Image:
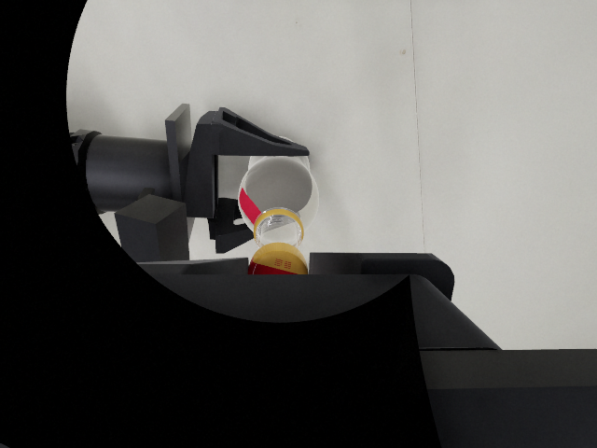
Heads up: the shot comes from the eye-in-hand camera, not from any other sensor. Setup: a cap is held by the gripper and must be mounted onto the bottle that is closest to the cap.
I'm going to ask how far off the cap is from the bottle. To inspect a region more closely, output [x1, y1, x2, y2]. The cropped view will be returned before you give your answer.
[200, 190, 330, 320]
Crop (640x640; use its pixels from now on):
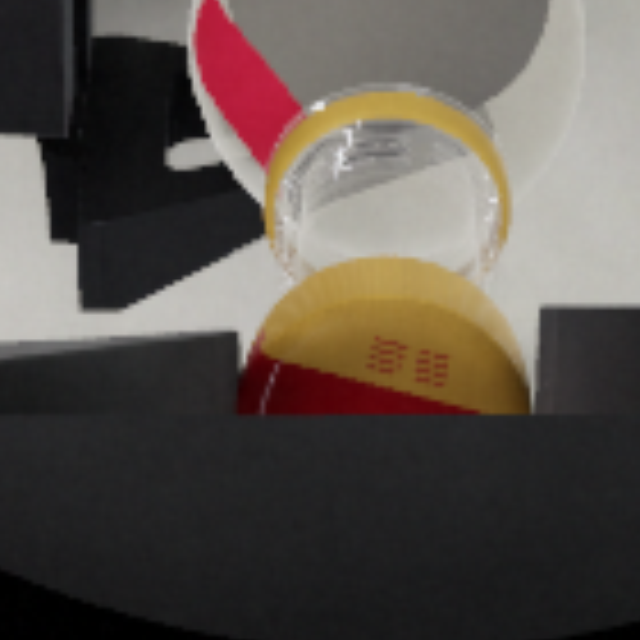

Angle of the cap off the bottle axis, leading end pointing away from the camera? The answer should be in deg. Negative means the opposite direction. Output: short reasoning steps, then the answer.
If it were straight, the cap would be seen about 40° from end-on
It's seen about 23° from end-on
Its rear end leans 40 - 23 = 17° towards the camera, so its leading end points away from the camera
=> 17

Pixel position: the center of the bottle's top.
[387, 272]

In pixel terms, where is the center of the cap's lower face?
[385, 391]

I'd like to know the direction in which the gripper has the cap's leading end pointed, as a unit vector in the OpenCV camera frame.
[-0.06, -0.24, 0.97]

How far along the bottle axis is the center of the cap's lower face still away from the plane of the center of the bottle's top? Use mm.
21.0 mm

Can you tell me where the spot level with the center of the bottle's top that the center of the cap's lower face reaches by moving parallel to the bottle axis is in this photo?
[388, 274]
